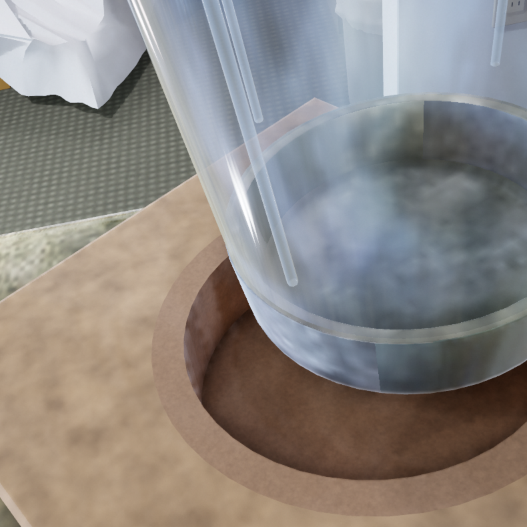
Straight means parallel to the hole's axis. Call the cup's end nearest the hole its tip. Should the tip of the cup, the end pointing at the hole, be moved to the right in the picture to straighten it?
No
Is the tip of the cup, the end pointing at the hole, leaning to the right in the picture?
Yes
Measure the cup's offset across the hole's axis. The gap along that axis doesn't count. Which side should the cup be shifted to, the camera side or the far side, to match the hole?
The camera side, 13.7 mm.
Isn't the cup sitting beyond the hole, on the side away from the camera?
Yes
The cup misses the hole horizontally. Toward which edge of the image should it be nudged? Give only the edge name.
left
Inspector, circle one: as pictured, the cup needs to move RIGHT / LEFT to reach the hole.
Left
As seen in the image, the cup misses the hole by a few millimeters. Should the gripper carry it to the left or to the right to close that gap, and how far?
To the left, 9.4 mm
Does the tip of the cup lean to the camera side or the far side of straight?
It leans to the far side, by 2°.
